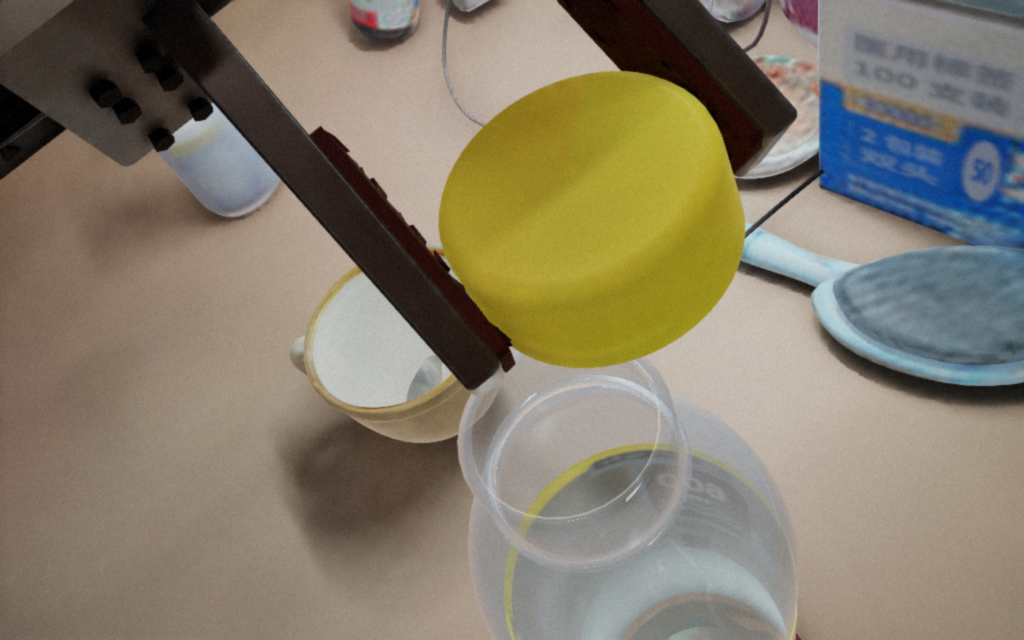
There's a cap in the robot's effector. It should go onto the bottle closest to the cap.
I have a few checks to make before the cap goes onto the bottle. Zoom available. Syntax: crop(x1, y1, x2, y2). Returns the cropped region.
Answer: crop(330, 90, 880, 640)
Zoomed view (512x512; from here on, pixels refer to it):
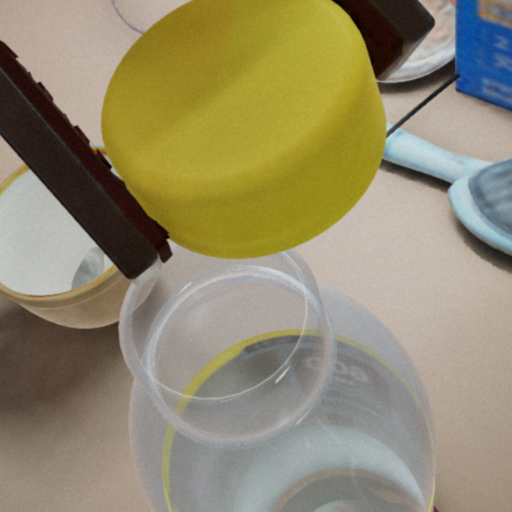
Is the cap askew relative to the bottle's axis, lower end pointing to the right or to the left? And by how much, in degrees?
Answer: Right, 5°
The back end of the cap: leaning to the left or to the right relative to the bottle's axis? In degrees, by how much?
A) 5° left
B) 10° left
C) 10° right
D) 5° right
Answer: A
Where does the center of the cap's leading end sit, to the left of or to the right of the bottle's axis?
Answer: Right
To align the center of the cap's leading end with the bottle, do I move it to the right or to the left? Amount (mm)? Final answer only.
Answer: Left, 16.8 mm
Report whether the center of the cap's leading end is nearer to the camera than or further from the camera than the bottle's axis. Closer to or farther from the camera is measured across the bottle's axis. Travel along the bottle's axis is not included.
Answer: Further
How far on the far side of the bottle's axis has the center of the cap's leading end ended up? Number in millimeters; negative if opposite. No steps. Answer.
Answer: 9.1
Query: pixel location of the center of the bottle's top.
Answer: (216, 312)
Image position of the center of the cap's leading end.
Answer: (256, 147)
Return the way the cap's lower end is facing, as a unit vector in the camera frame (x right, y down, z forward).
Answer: [0.37, 0.51, 0.78]
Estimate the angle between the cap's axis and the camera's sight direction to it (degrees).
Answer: 40°
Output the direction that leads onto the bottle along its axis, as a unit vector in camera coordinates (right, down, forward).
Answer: [0.29, 0.55, 0.79]
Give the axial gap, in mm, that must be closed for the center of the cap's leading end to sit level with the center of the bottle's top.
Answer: 26.9 mm
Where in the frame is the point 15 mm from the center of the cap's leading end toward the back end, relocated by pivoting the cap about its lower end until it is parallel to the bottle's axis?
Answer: (234, 82)
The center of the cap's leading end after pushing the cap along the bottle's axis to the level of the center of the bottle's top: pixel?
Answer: (285, 237)
